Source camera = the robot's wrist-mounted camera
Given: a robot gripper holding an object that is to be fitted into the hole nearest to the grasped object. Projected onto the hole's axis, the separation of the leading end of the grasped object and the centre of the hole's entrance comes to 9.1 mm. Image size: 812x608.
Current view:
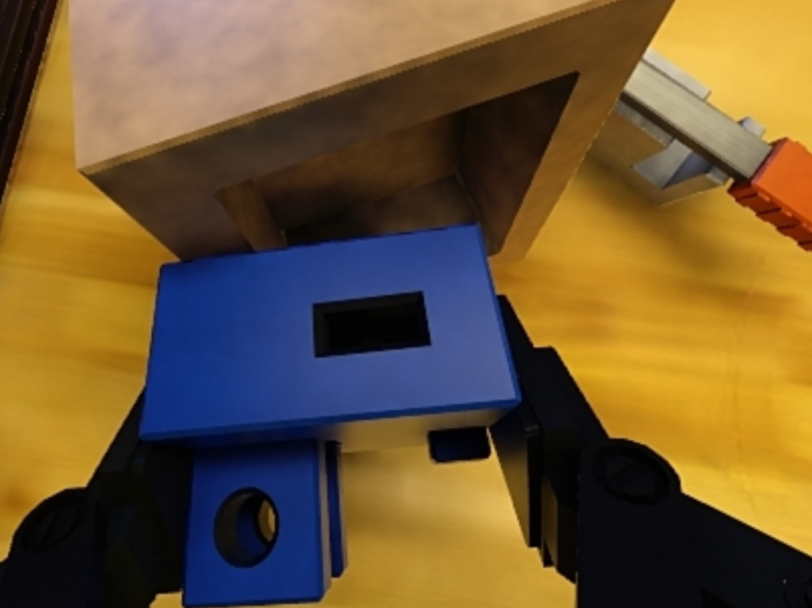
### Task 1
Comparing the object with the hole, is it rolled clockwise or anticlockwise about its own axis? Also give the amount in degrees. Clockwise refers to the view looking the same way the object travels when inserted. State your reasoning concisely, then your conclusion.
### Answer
Across its leading end, its midline runs from (227, 320) to (462, 293)
Matched to the hole, that would run from (227, 319) to (462, 293)
So it's rolled about 1° anticlockwise
=> anticlockwise, 1 deg

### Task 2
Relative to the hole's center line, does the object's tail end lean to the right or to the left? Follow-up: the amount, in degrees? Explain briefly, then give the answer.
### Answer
Leading end at (342, 307)
50 mm back along its center line: (359, 535)
If it were straight, that would be at (411, 523)
The difference has a component of 51.4 px to the left
At about 4.72 px/mm, that's 51.4 / 4.72 = 10.9 mm
Its tail end leans asin(10.9 / 50) = 13° that way, so its leading end points to the right
=> left, 13 deg

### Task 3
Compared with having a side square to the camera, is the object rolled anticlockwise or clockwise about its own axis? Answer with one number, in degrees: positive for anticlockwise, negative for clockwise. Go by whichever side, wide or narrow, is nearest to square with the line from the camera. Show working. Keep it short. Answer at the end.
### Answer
Across its leading end, its midline runs from (227, 320) to (462, 293)
Square to the camera, that would run from (223, 316) to (460, 297)
So it's rolled about 7° anticlockwise
=> +7

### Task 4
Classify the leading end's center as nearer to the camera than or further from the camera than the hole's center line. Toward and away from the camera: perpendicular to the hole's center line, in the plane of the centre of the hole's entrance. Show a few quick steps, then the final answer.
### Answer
Leading end at (342, 307), hole at (401, 232)
Gap along the axis ≈ 9.1 mm
Pushed straight in, it lands at (332, 276)
Its miss has a component of 17.5 px further from the camera
Scale that way ≈ 1.49 px/mm
Offset = 17.5 / 1.49 = 11.7 mm
=> further

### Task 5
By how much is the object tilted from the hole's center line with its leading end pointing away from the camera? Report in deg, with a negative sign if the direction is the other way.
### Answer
+3

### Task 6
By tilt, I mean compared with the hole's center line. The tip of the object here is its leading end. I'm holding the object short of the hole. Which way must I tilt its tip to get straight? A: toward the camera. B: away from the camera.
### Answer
A

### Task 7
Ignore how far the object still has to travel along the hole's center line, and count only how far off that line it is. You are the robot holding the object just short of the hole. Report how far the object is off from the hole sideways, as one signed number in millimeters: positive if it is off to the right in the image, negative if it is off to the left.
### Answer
-20.6 mm

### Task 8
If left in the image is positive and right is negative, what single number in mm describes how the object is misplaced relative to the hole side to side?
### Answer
+20.6 mm
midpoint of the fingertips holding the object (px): (346, 351)
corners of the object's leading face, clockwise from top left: (157, 261), (479, 220), (452, 334), (267, 354)
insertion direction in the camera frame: [-0.29, -0.84, 0.46]
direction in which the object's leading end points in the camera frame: [-0.07, -0.87, 0.49]
